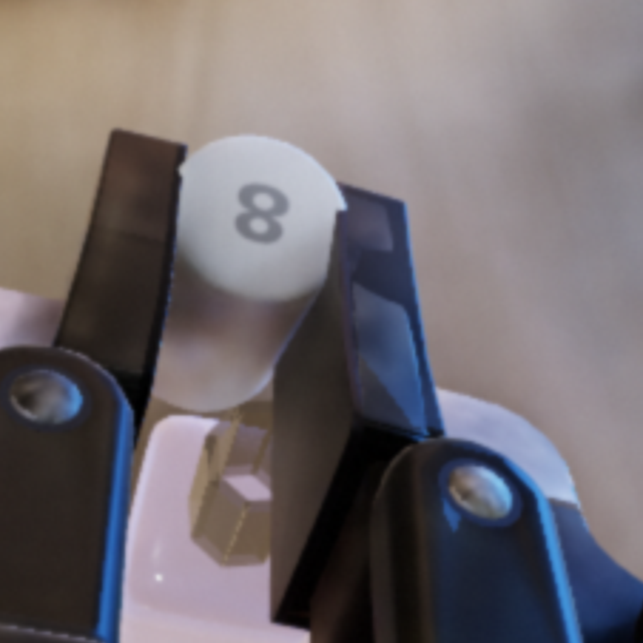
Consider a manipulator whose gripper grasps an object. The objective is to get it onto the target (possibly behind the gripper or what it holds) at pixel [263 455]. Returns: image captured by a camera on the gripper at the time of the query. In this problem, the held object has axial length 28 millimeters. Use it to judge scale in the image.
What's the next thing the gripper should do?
Tilt the object's top 6.2° left and 2.2° closer to the camera, pivoting on its bottom. Move the object 10.3 mm right and 7.4 mm closer to the camera. Then guide it straight on.
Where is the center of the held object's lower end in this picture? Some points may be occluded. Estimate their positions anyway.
[201, 333]
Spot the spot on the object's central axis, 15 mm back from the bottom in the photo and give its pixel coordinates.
[231, 273]
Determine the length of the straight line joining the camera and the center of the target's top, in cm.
14.9 cm
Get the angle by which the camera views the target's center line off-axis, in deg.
19.1
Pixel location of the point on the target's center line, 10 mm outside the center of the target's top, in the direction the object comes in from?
[275, 425]
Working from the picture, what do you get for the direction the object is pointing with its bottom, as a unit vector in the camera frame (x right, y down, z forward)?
[-0.29, 0.52, 0.81]
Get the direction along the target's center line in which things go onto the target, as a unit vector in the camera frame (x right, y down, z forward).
[-0.18, 0.52, 0.84]
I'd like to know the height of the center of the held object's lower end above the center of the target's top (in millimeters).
10.6
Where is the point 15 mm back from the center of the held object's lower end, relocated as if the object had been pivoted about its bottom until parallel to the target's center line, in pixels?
[214, 273]
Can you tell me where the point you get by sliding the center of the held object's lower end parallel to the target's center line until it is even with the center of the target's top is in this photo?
[193, 369]
